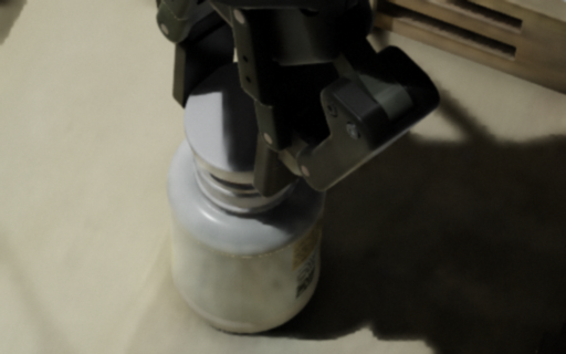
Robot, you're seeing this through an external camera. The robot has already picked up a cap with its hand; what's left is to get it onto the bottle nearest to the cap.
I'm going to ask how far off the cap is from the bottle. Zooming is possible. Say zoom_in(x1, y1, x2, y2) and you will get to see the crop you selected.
zoom_in(170, 30, 340, 200)
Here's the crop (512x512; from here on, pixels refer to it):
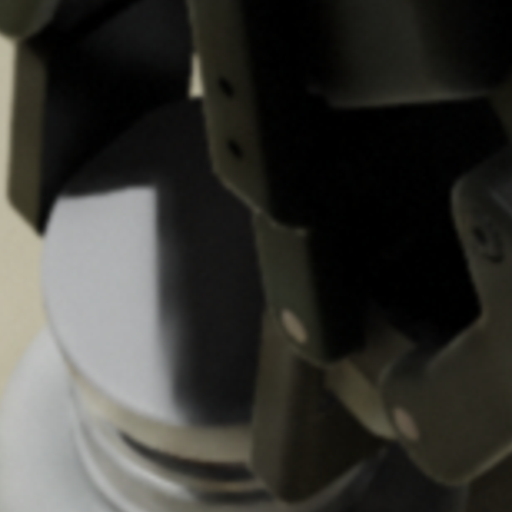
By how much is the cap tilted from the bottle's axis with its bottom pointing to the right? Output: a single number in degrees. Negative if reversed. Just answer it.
8.8
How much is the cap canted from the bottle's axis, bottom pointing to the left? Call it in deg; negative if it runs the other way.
-8.8
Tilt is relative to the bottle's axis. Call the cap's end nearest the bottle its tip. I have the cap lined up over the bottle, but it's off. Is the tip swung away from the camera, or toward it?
Away from the camera.
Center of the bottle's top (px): (230, 345)
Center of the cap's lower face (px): (232, 293)
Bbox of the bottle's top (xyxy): [78, 213, 382, 479]
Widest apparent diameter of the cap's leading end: 360 px
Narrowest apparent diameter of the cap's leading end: 329 px
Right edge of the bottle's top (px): (384, 347)
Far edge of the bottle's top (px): (231, 212)
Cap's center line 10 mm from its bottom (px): (218, 261)
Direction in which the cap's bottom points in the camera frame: [0.13, 0.34, 0.93]
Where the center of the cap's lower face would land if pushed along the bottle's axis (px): (231, 344)
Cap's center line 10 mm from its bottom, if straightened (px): (232, 249)
